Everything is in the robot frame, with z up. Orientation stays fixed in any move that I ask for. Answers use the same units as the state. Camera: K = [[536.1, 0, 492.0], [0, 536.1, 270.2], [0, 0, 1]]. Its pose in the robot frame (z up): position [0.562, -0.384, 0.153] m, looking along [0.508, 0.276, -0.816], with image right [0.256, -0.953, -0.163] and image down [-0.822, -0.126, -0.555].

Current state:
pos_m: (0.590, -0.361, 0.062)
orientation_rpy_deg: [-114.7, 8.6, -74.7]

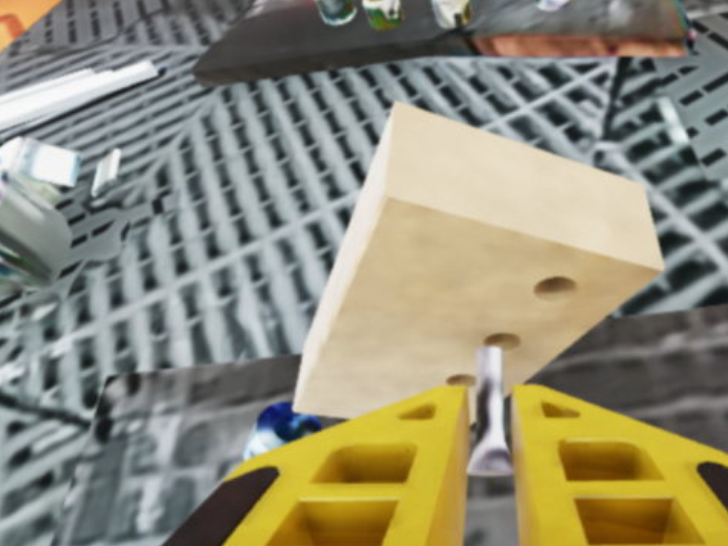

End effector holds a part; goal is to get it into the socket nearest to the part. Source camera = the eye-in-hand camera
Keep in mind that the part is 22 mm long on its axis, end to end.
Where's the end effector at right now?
(0.590, -0.361, 0.062)
